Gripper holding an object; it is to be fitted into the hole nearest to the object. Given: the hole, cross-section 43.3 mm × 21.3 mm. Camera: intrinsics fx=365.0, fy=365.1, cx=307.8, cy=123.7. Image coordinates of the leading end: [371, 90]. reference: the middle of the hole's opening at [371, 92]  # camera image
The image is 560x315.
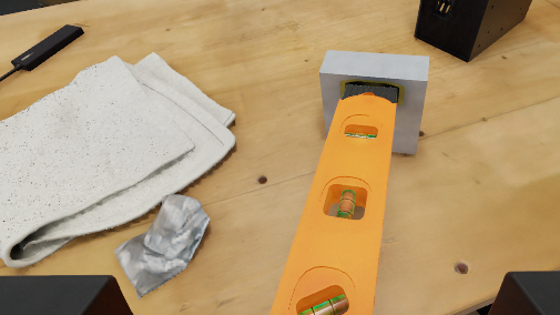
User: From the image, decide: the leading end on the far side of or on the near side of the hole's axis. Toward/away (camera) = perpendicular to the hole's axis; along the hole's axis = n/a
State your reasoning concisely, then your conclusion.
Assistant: Leading end at [371, 90], hole at [371, 92]
Gap along the axis ≈ 3.9 mm
Pushed straight in, it lands at [372, 86]
Its miss has a component of 5.7 px to the near side
Scale that way ≈ 0.95 px/mm
Offset = 5.7 / 0.95 = 6.0 mm
Answer: Near side
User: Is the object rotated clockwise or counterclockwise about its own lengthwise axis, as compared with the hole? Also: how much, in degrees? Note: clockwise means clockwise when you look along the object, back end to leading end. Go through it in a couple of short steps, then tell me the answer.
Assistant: Across its leading end, its midline runs from [346, 88] to [397, 91]
Matched to the hole, that would run from [346, 88] to [397, 91]
So it's rolled about 0°
Answer: 0°
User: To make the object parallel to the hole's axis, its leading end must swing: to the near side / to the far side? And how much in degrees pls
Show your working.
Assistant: If it were straight, the object would be seen about 41° from end-on
It's seen about 34° from end-on
Its back end leans 41 - 34 = 7° to the near side, so its leading end points to the far side
Answer: Near side, 7°
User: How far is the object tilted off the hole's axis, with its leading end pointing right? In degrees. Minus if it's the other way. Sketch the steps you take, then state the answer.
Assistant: Leading end at [371, 90]
50 mm back along its center line: [363, 129]
If it were straight, that would be at [361, 136]
The difference has a component of 0.2 px right
At about 1.46 px/mm, that's 0.2 / 1.46 = 0.1 mm
Its back end leans asin(0.1 / 50) = 0° that way
Answer: 0
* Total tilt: 8°
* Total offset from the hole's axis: 6.0 mm
